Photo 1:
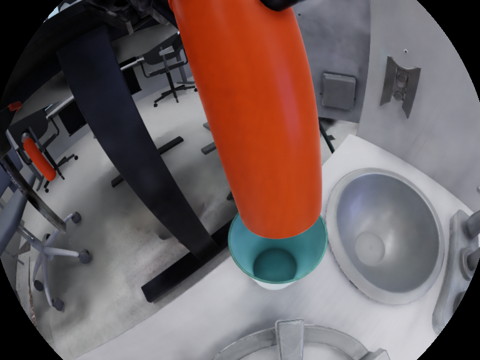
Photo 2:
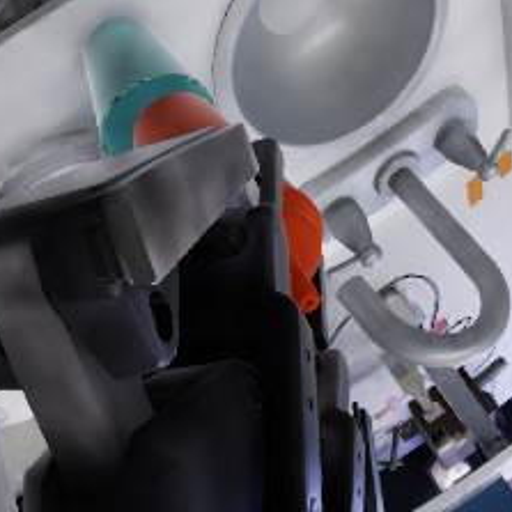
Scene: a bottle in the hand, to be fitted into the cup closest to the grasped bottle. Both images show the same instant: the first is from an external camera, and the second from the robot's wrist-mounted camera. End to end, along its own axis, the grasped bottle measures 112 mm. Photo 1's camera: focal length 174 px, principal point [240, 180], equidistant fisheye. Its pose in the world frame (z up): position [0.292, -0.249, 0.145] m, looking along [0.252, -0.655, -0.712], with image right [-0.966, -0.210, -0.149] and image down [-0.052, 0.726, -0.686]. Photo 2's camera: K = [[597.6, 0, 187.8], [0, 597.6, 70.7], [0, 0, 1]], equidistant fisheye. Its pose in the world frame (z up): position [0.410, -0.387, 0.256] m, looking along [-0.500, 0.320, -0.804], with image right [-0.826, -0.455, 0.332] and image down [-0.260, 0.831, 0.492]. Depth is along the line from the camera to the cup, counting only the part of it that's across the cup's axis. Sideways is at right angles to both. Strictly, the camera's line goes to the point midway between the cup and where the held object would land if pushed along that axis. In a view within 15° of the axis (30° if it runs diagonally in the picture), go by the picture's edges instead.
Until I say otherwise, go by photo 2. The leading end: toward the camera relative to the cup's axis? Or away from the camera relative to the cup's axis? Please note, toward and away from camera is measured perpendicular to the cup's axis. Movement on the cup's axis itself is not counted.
toward
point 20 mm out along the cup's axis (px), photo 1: [279, 210]
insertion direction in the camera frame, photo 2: [-0.33, -0.49, 0.80]
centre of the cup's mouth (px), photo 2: [159, 125]
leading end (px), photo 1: [280, 207]
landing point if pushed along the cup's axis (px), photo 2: [165, 114]
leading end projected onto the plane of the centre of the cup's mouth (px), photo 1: [279, 223]
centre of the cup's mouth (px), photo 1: [278, 233]
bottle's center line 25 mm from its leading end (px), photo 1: [271, 154]
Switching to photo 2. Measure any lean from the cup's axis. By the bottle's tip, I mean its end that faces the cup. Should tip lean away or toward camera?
toward
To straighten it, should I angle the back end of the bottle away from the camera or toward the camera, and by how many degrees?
Away from the camera, 15 degrees
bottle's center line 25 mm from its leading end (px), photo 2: [195, 159]
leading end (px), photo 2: [176, 134]
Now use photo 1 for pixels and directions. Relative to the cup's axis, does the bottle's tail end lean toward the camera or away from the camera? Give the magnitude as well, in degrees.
away, 13°
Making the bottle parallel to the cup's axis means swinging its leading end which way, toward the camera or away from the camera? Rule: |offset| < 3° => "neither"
away
